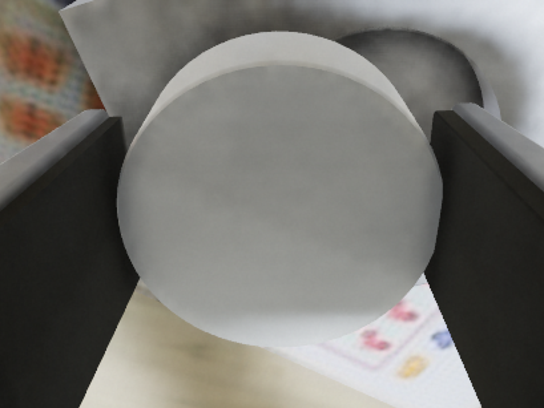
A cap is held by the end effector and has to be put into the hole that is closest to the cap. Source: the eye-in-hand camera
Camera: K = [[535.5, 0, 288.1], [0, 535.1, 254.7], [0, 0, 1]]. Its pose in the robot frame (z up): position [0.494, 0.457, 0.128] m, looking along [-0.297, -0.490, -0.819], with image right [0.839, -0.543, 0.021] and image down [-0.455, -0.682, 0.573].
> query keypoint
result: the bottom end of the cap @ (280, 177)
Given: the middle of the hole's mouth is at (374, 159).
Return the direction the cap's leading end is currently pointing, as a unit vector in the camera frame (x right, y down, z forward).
[-0.02, -0.55, 0.83]
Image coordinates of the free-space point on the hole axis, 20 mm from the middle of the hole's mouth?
(391, 205)
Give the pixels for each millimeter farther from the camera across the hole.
4.1
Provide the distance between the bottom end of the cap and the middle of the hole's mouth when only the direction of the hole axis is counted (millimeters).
15.1 mm
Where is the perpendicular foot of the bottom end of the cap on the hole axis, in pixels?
(386, 192)
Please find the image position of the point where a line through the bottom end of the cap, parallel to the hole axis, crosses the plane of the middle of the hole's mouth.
(279, 145)
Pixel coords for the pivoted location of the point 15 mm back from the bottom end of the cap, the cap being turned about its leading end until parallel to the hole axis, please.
(281, 217)
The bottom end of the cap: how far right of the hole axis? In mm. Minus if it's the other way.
-19.4
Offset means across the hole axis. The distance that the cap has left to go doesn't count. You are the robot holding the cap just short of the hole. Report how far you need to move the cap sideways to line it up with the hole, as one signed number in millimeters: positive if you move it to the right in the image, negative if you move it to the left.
+19.4 mm
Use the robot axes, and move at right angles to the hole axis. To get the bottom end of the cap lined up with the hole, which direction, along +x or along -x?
+x
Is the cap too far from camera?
No
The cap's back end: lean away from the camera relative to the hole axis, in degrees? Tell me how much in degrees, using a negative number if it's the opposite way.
-1.3
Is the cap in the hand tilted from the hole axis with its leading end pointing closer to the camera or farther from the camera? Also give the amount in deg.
farther, 1.3°
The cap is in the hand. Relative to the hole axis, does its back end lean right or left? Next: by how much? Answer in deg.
right, 0.2°
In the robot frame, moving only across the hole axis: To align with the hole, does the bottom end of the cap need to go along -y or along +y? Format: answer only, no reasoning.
-y
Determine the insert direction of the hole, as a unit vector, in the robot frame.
[0.00, 0.00, -1.00]
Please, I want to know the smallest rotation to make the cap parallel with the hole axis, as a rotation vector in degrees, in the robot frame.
[1, -1, 0]
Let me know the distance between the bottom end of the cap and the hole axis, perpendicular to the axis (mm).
21.0 mm
